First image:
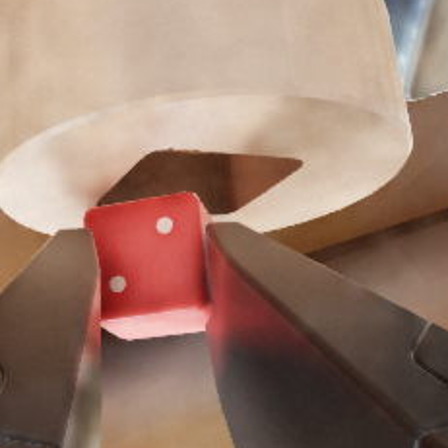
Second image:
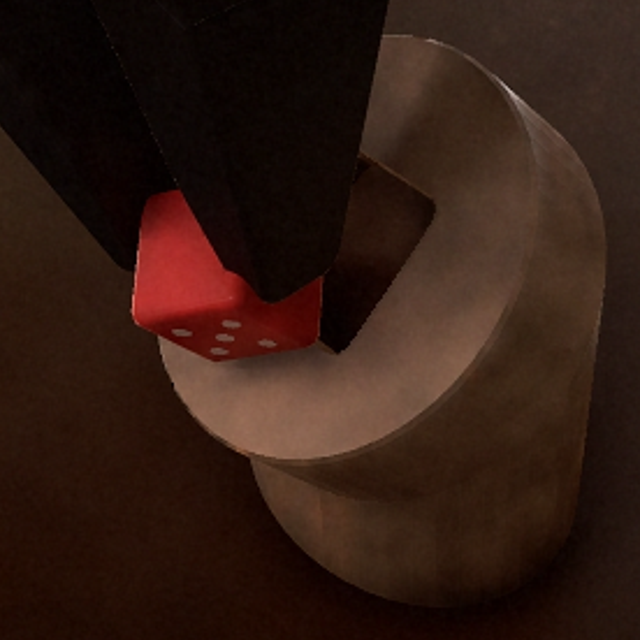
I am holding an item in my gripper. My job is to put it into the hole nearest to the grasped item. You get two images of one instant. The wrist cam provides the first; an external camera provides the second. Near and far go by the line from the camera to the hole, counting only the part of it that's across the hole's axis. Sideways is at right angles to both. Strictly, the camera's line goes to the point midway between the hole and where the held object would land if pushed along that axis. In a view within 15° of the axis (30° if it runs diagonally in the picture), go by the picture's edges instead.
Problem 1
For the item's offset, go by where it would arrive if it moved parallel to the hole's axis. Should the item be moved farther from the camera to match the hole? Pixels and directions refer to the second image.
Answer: No
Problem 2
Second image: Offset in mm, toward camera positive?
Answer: -2.7 mm
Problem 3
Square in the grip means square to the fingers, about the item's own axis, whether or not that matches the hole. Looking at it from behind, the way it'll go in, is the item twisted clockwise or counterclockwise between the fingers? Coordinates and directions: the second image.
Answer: counterclockwise
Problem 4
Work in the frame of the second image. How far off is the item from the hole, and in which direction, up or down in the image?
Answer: 7.8 mm down
